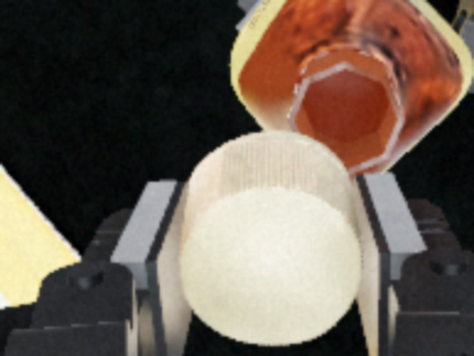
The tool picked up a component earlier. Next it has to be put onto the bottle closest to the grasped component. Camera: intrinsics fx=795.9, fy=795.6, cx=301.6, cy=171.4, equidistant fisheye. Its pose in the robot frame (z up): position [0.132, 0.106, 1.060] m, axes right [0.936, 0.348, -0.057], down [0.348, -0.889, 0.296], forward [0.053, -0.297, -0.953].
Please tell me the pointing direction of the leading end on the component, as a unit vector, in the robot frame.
[-0.11, 0.05, -0.99]

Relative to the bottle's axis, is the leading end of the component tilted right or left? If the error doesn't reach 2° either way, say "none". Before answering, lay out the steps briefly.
Leading end at (270, 204)
20 mm back along its center line: (269, 255)
If it were straight, that would be at (258, 246)
The difference has a component of 12.2 px right
At about 6.13 px/mm, that's 12.2 / 6.13 = 2.0 mm
Its tail end leans asin(2.0 / 20) = 6° that way, so its leading end points left
Final answer: left

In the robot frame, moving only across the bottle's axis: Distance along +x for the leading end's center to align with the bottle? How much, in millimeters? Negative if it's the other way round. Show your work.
Move right ≈ 11.9 mm, along [0.98, 0.20, 0.00]
Move to the far side ≈ -13.0 mm, along [0.20, -0.98, 0.00]
x: 11.9 × 0.98 + -13.0 × 0.2 = 9.1 mm
Final answer: 9.1

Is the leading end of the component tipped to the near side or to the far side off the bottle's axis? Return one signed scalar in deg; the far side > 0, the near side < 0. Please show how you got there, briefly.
Leading end at (270, 204)
20 mm back along its center line: (269, 255)
If it were straight, that would be at (258, 246)
The difference has a component of 8.0 px to the far side
At about 5.61 px/mm, that's 8.0 / 5.61 = 1.4 mm
Its tail end leans asin(1.4 / 20) = 4° that way, so its leading end points to the near side
Final answer: -4

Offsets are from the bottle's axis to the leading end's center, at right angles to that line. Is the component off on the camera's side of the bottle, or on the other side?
the other side

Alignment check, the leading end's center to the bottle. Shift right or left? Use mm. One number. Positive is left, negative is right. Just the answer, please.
-11.9

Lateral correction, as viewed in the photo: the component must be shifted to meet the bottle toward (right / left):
Right

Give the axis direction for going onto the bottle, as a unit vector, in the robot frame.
[0.00, 0.00, -1.00]

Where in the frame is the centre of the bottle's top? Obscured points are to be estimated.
(345, 119)

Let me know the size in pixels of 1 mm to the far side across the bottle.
4.7

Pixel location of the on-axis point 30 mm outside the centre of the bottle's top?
(345, 160)

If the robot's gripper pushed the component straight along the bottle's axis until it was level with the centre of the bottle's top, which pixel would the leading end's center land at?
(280, 168)
